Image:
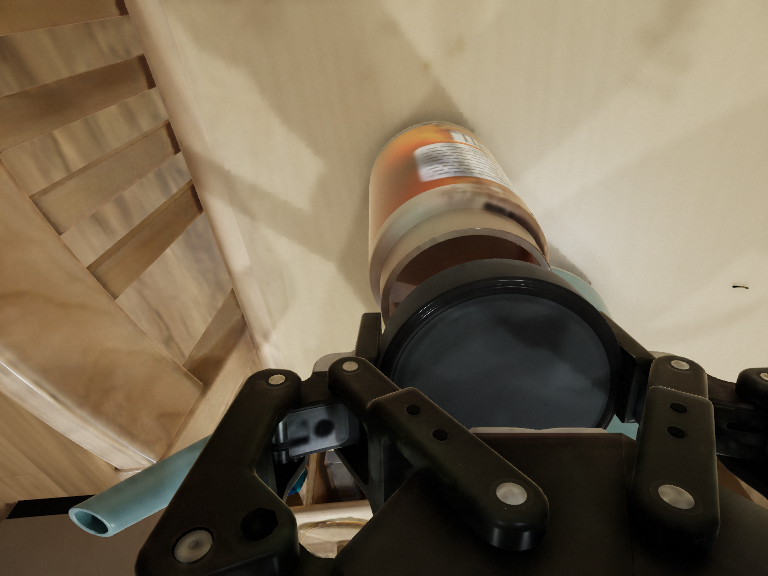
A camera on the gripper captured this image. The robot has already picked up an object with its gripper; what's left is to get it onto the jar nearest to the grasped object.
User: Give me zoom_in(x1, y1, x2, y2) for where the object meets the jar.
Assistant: zoom_in(270, 160, 670, 560)
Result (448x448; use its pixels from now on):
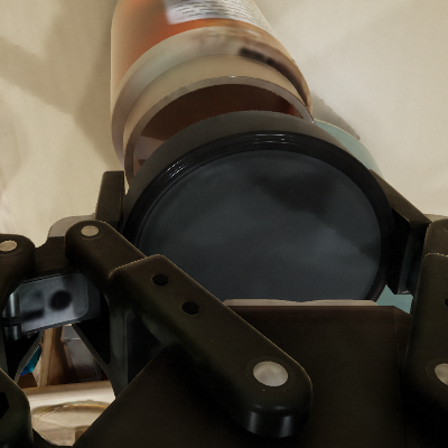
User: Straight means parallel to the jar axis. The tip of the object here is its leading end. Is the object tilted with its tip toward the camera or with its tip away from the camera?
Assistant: It's tilted 14.5° with its tip away from the camera.
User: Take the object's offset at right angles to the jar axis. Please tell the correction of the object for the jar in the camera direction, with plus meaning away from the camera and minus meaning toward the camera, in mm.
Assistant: -4.2 mm
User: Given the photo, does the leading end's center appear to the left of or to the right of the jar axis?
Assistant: Right
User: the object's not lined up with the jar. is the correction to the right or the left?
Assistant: to the left
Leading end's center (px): [243, 228]
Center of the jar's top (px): [220, 162]
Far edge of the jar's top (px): [240, 228]
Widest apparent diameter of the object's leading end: 251 px
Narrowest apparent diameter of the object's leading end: 215 px
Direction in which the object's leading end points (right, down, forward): [0.01, -0.35, 0.94]
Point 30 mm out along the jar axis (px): [239, 224]
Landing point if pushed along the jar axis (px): [226, 170]
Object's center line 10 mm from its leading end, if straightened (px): [251, 253]
